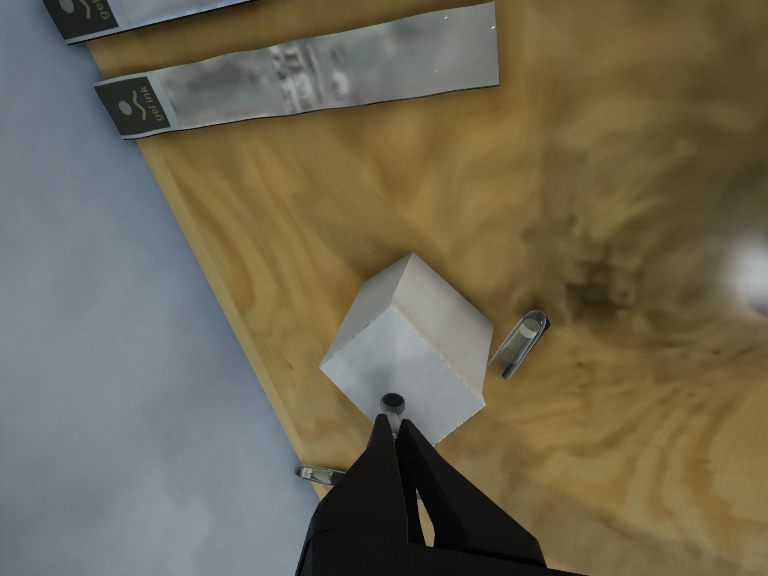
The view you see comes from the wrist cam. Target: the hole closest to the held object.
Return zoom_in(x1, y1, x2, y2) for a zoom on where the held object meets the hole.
zoom_in(340, 380, 440, 480)
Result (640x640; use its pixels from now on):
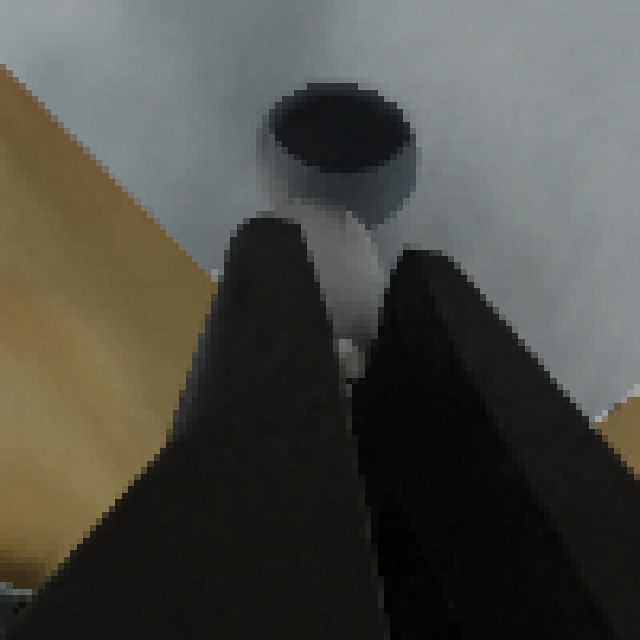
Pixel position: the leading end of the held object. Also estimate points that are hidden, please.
(304, 266)
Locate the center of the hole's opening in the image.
(336, 159)
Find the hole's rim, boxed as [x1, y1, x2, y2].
[253, 81, 419, 236]
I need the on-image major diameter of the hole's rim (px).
167 px
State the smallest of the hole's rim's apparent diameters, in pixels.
153 px
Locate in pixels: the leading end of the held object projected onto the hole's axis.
(332, 198)
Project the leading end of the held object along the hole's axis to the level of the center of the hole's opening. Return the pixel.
(309, 225)
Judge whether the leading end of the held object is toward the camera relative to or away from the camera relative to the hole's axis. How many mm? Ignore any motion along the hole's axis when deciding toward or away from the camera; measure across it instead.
away, 4.8 mm
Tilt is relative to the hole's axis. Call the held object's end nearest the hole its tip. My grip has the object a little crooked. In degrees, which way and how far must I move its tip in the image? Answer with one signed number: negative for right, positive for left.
-11°
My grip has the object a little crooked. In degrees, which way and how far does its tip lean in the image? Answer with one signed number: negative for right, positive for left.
11°
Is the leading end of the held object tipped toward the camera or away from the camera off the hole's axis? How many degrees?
away, 8 degrees
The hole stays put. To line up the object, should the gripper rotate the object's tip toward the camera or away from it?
Rotate the tip 8° toward the camera.
